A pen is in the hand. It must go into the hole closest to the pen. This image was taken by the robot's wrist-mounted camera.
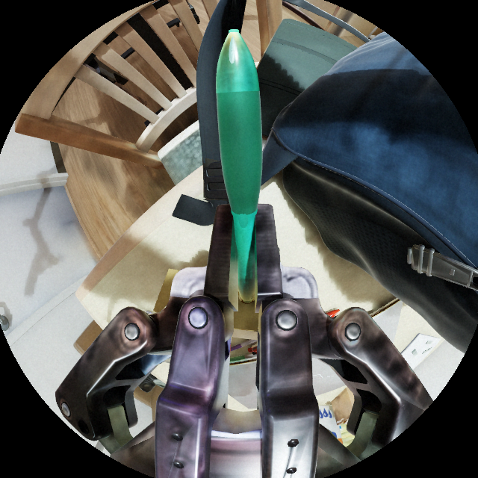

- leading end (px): (247, 298)
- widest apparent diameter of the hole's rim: 17 px
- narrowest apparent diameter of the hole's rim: 15 px
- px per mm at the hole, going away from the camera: 1.2
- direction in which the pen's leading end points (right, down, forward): [0.05, 0.66, 0.75]

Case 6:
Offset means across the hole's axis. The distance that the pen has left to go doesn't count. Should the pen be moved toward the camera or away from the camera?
away from the camera

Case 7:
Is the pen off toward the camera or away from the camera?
toward the camera
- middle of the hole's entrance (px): (247, 296)
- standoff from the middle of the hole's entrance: 3.7 mm
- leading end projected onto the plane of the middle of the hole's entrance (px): (247, 300)
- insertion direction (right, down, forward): [0.05, 0.65, 0.75]
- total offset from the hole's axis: 3.7 mm
